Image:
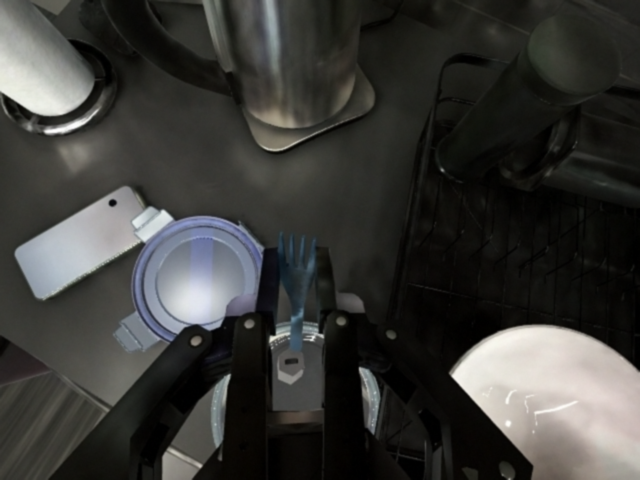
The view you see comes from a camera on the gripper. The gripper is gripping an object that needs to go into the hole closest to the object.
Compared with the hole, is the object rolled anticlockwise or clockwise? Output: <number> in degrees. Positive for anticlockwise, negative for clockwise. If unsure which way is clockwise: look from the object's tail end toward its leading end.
-17
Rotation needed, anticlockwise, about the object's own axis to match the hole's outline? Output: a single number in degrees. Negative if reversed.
17
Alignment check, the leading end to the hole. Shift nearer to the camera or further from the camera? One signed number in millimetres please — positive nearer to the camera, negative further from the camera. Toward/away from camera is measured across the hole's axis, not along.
3.6
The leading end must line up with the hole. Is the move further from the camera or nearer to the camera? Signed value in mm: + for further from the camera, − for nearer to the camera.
-3.6
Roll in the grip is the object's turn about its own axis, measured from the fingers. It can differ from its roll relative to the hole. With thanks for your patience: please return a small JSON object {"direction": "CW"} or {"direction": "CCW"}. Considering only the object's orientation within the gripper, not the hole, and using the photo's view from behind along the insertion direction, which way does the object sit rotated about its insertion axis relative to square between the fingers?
{"direction": "CW"}
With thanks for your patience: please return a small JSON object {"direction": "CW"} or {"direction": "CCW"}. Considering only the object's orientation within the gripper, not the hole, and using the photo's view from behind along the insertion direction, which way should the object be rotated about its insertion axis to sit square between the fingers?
{"direction": "CCW"}
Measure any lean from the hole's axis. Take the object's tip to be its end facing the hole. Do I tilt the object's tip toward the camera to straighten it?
Yes.
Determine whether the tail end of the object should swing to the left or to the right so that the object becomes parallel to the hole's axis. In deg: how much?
Right, 4 degrees
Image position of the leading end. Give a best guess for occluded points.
[295, 349]
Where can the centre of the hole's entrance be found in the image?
[291, 361]
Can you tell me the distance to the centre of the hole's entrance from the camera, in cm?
30.9 cm
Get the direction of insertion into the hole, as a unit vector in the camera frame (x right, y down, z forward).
[-0.14, 0.61, 0.78]
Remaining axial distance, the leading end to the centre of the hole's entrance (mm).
Unclear from this far: roughly 16 to 48 mm. A closer look would settle it.
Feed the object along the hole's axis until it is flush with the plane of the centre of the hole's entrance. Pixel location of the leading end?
[293, 357]
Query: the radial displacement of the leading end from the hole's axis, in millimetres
4.0 mm
